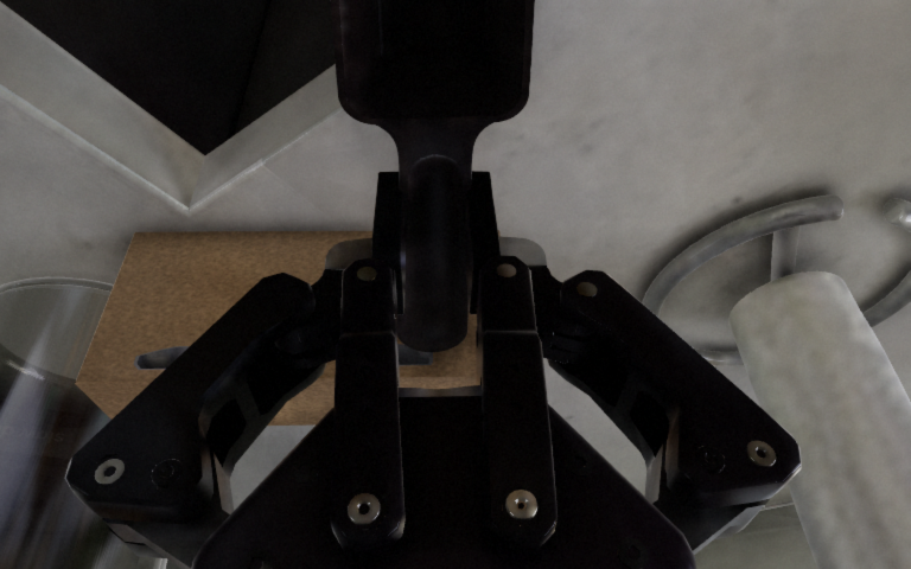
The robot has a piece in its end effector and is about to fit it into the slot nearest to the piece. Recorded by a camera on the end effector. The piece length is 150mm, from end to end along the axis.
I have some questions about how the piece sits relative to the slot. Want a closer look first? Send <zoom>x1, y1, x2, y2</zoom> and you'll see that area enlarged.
<zoom>310, 120, 570, 380</zoom>
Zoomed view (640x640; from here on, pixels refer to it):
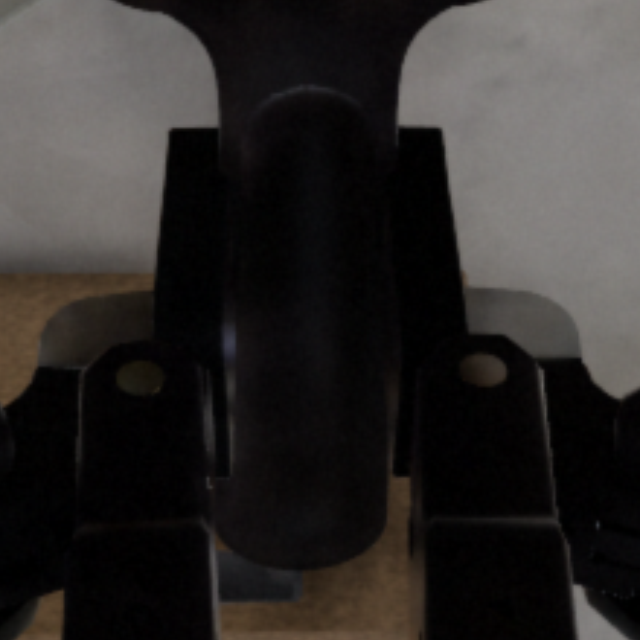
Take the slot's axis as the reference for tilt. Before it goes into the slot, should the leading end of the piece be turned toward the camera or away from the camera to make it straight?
away
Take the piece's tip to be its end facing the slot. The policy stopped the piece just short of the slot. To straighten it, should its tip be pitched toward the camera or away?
Its tip should be pitched away from the camera.
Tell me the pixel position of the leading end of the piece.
[300, 564]
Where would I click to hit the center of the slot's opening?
[200, 576]
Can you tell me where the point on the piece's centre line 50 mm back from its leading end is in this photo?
[296, 313]
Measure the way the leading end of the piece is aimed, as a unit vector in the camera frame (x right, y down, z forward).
[-0.02, 0.71, 0.70]
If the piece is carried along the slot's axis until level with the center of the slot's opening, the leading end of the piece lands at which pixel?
[300, 572]
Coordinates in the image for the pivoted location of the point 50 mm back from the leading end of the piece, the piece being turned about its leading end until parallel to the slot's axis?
[297, 354]
